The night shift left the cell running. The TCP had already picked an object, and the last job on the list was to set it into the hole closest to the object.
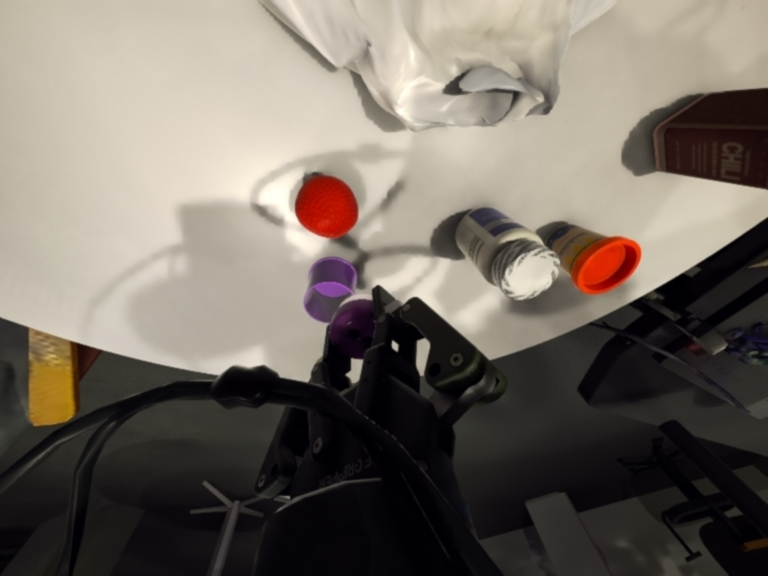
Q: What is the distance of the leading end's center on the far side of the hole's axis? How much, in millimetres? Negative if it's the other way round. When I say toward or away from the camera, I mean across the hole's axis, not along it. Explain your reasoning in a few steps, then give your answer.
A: Leading end at (362, 315), hole at (330, 303)
Gap along the axis ≈ 19.6 mm
Pushed straight in, it lands at (362, 301)
Its miss has a component of 3.3 px towards the camera
Scale that way ≈ 0.96 px/mm
Offset = 3.3 / 0.96 = 3.4 mm
=> -3.4

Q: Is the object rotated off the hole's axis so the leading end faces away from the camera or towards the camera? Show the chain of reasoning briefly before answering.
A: Leading end at (362, 315)
20 mm back along its center line: (362, 332)
If it were straight, that would be at (363, 333)
The difference has a component of 1.3 px towards the camera
At about 1.04 px/mm, that's 1.3 / 1.04 = 1.2 mm
Its back end leans asin(1.2 / 20) = 3° that way, so its leading end points away from the camera
=> away

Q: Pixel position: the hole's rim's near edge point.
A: (330, 282)

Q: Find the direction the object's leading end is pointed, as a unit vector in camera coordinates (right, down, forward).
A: [-0.05, -0.49, 0.87]
